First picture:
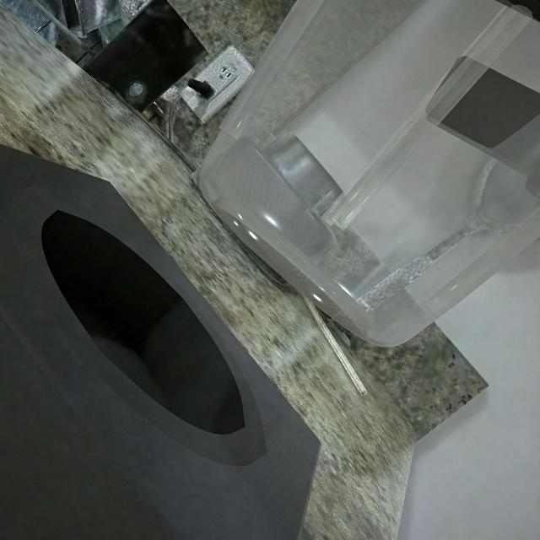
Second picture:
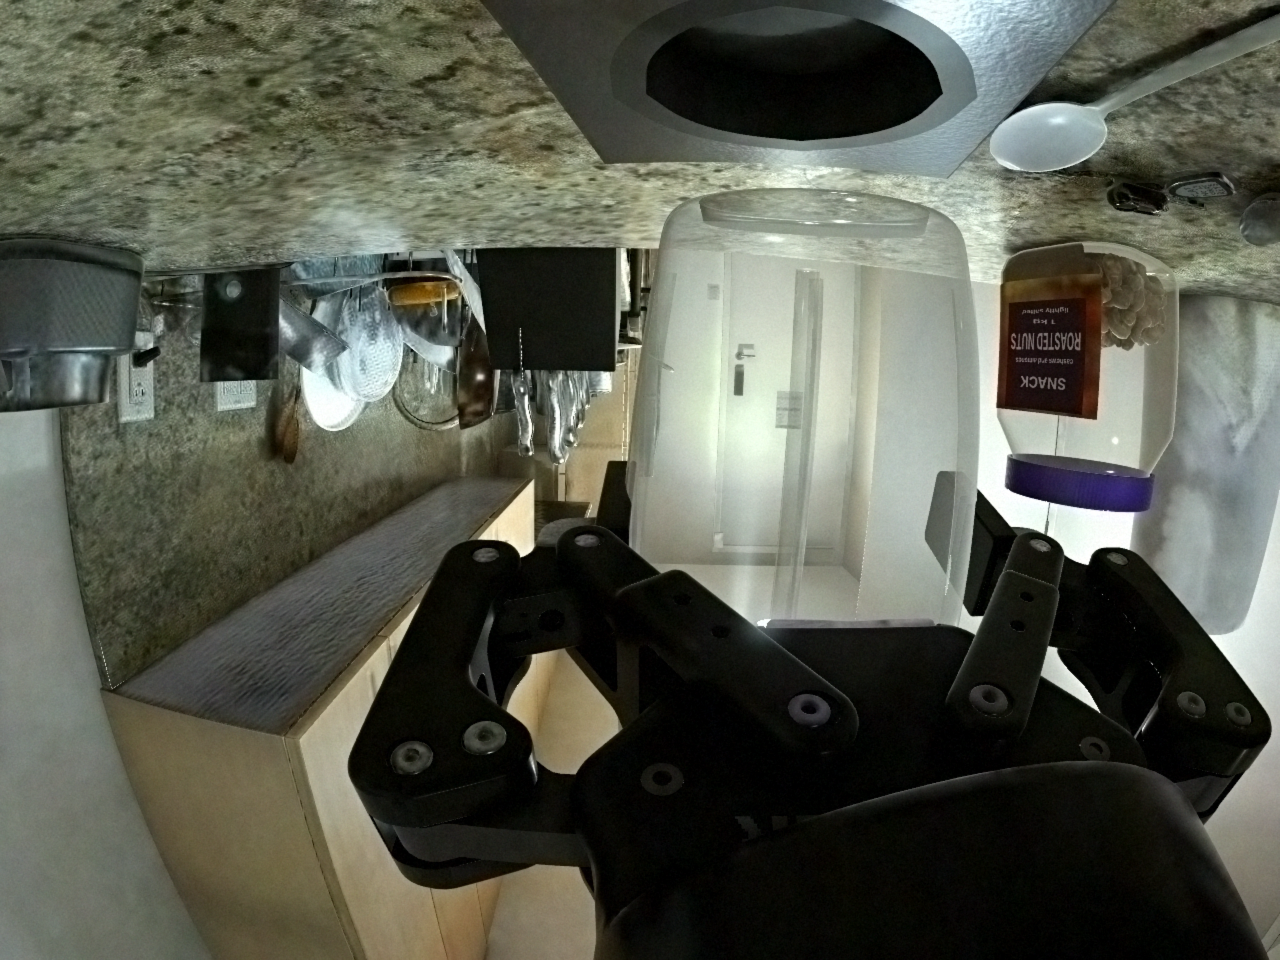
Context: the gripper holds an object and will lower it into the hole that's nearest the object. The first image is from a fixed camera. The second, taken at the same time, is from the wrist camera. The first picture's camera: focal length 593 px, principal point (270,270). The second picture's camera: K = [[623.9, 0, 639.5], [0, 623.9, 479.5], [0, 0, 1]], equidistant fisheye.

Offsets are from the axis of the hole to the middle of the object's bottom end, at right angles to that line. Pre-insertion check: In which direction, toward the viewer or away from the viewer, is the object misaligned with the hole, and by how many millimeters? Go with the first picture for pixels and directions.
Toward the viewer, 5.4 mm
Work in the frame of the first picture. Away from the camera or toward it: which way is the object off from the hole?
toward
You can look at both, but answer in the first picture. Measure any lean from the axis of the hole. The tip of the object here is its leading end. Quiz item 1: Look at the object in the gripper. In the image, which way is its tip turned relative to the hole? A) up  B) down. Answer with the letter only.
B
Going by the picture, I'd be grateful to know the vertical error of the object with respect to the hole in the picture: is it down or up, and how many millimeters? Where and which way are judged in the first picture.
Down, 13.5 mm
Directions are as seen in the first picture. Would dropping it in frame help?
No
